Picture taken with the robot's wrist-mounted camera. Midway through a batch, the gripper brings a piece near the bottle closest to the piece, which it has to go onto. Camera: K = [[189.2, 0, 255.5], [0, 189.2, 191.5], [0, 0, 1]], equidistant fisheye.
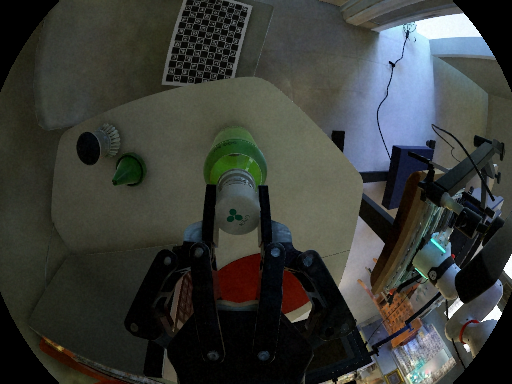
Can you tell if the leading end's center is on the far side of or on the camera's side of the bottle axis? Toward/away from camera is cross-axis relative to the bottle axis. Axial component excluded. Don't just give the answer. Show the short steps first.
Leading end at x=238, y=203, bottle at x=237, y=197
Gap along the axis ≈ 12.1 mm
Pushed straight on, it lands at x=237, y=195
Its miss has a component of 2.6 px towards the camera
Scale that way ≈ 1.2 px/mm
Offset = 2.6 / 1.2 = 2.2 mm
Final answer: Camera's side
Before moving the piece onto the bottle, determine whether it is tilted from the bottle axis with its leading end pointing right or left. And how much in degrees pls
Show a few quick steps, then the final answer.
Leading end at x=238, y=203
10 mm back along its center line: x=237, y=210
If it were straight, that would be at x=238, y=210
The difference has a component of 0.9 px left
At about 1.57 px/mm, that's 0.9 / 1.57 = 0.6 mm
Its back end leans asin(0.6 / 10) = 3° that way, so its leading end points right
Final answer: 3° right
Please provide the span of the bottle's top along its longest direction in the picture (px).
33
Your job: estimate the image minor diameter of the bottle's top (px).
29
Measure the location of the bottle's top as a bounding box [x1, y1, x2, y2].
[220, 182, 253, 211]
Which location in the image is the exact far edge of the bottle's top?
x=238, y=212
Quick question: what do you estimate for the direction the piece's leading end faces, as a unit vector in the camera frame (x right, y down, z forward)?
[-0.06, -0.43, 0.90]
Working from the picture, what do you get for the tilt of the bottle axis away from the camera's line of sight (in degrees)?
28
